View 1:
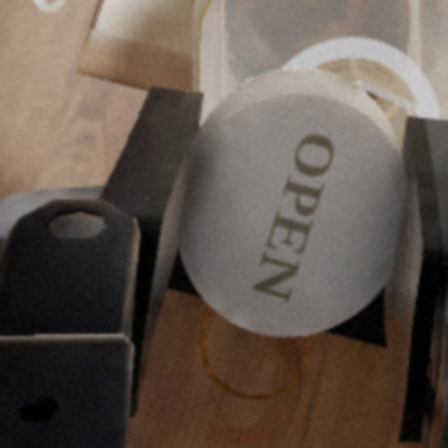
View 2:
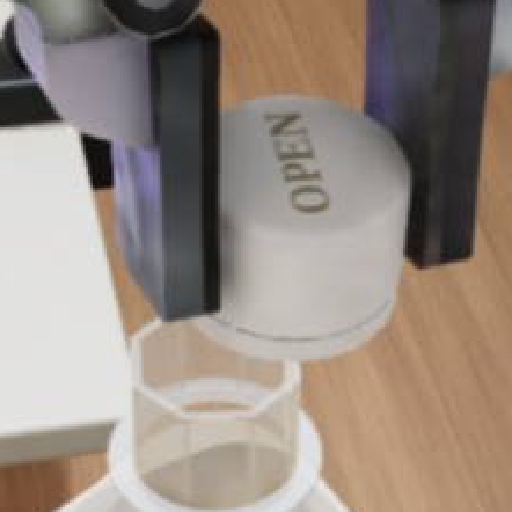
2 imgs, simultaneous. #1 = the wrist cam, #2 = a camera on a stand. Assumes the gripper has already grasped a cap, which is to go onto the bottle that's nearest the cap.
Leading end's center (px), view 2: [284, 282]
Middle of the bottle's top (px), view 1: [357, 163]
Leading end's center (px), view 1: [294, 176]
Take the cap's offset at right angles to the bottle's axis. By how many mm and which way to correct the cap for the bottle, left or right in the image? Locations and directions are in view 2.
9.6 mm left
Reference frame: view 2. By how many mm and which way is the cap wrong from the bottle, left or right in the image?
9.6 mm right
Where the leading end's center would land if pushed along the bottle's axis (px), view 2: [282, 343]
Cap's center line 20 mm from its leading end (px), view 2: [297, 166]
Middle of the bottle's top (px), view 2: [215, 358]
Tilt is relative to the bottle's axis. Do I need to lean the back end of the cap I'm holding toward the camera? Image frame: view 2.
No.
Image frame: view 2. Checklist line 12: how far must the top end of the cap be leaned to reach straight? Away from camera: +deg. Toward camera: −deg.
2°
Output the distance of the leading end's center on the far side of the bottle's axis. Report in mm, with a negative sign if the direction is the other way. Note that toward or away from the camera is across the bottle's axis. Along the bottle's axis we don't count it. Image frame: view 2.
+3.3
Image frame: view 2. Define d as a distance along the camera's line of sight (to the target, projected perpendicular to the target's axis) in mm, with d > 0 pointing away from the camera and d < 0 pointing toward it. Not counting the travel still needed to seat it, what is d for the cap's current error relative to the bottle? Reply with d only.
3.3
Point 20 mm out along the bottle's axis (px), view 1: [368, 205]
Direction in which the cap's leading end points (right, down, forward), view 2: [-0.06, 0.60, 0.79]
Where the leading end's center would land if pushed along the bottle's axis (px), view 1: [293, 154]
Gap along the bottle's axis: 11.5 mm
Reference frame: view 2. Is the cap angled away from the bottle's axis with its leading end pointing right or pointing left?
Left
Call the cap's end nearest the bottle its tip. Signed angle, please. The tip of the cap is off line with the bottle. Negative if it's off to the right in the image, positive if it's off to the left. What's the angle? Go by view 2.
3°
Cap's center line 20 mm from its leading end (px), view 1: [293, 215]
